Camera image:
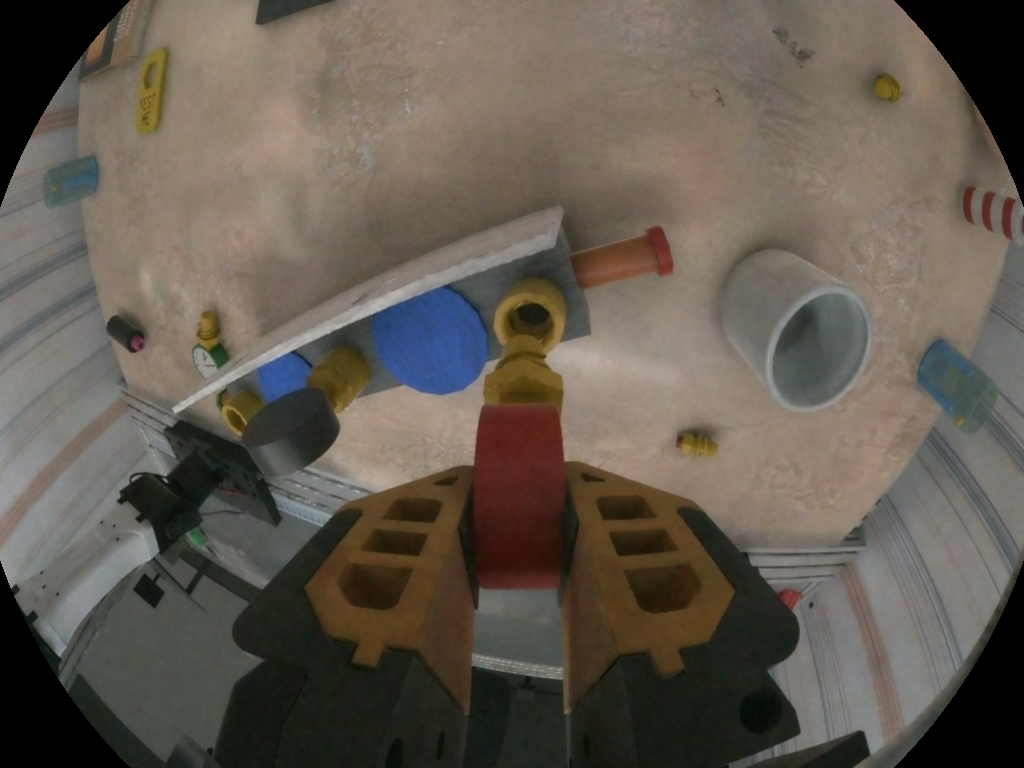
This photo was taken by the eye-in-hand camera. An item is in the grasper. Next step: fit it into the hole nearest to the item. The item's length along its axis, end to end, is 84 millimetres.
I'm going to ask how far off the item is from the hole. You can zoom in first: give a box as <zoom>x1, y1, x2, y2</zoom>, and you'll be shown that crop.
<zoom>410, 270, 610, 470</zoom>
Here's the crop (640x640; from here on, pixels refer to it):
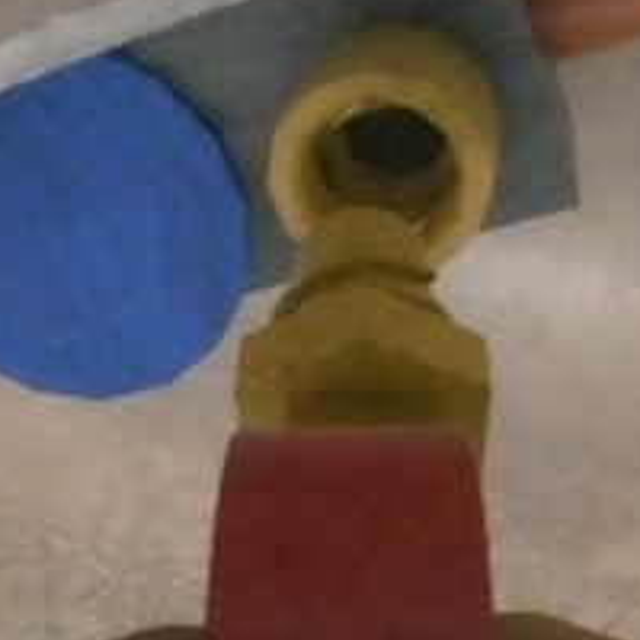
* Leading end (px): (362, 252)
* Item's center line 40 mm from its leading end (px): (363, 531)
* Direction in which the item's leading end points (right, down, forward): [0.02, -0.69, 0.72]
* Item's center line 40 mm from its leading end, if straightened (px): (301, 461)
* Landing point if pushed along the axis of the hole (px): (382, 181)
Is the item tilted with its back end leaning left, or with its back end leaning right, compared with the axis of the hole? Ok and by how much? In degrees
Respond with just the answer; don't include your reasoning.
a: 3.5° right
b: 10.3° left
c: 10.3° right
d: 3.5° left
c
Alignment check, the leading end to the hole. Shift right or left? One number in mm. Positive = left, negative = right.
0.5
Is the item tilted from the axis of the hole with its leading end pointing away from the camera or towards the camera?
Towards
